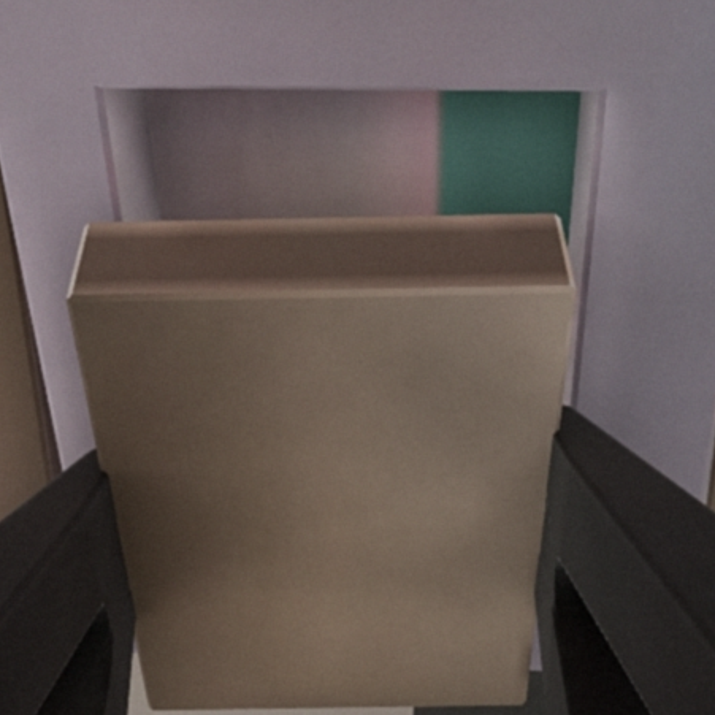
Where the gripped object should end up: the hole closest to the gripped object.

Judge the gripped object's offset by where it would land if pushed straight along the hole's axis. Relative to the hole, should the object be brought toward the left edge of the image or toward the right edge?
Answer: It should be brought toward the right edge.
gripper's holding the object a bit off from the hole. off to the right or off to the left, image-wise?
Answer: to the left
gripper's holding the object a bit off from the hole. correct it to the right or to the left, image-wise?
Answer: to the right
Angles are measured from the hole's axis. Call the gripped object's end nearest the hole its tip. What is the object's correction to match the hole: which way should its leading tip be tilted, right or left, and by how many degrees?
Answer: Right, 5.0 degrees
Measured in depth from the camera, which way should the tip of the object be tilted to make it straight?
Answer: Away from the camera
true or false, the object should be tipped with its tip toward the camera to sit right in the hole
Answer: false
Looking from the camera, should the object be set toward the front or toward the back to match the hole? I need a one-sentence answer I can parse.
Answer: It should be set toward the front.
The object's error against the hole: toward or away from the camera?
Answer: Away
